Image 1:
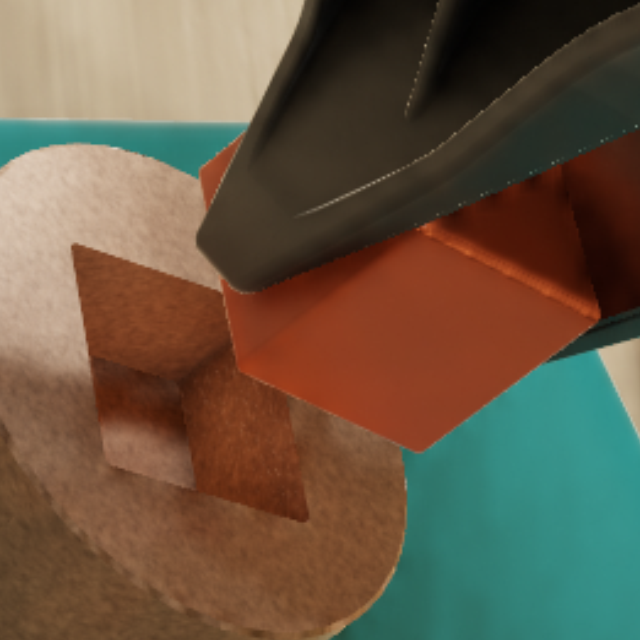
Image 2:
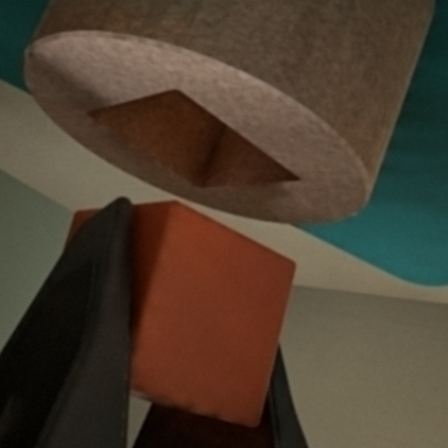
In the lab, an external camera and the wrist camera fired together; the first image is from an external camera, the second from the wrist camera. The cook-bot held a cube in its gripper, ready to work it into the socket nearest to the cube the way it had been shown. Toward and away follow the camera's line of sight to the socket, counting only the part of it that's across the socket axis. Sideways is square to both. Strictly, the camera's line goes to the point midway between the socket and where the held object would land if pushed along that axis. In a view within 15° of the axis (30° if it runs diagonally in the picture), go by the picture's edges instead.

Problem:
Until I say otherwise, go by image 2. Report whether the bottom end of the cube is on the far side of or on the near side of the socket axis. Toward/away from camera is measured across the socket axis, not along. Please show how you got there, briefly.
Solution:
Image 2: leading end at (184, 234), socket at (189, 145)
Image 1: leading end at (306, 313), socket at (190, 383)
Let g be the gap along the axis, d the offset away from image 2's camera, and s the offset to the right in image 2
s ≈ 5.2 mm
In image 2 it looks 14.9 mm out along the axis: 0.94 g + 0.35 d - 0.01 s = 14.9
In image 1 it looks 2.3 mm across the axis (down is positive): 0.98 d + 0.19 s = 2.3
Solving: g = 15.4 mm, d = 1.3 mm
So: Far side

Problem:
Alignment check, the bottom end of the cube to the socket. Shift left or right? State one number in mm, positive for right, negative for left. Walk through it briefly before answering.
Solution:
Leading end at (184, 234), socket at (189, 145)
Gap along the axis ≈ 15.5 mm
Pushed straight in, it lands at (214, 158)
Its miss has a component of 28.3 px right
Scale that way ≈ 5.49 px/mm
Offset = 28.3 / 5.49 = 5.2 mm
So: -5.2

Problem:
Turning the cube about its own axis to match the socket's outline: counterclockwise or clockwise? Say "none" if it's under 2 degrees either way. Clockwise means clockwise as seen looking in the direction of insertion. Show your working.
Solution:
Across its leading end, its midline runs from (120, 203) to (240, 262)
Matched to the socket, that would run from (117, 203) to (243, 262)
So it's rolled about 3° clockwise
So: Counterclockwise
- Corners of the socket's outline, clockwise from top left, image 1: (69, 241), (269, 307), (310, 525), (106, 463)
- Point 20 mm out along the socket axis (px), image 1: (299, 293)
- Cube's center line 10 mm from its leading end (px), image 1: (367, 266)
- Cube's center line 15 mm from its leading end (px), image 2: (161, 314)
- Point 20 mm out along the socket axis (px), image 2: (148, 244)
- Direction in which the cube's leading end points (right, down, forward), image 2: [0.27, -0.94, 0.21]
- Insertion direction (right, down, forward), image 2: [0.37, -0.90, 0.21]
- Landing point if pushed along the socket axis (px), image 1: (222, 382)

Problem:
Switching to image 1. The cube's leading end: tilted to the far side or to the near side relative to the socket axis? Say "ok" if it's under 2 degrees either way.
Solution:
Near side

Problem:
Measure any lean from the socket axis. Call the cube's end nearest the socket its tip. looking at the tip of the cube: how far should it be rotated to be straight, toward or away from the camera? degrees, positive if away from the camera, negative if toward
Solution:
+6°

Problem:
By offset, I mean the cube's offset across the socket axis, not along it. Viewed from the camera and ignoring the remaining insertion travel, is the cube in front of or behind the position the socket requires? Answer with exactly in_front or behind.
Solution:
behind
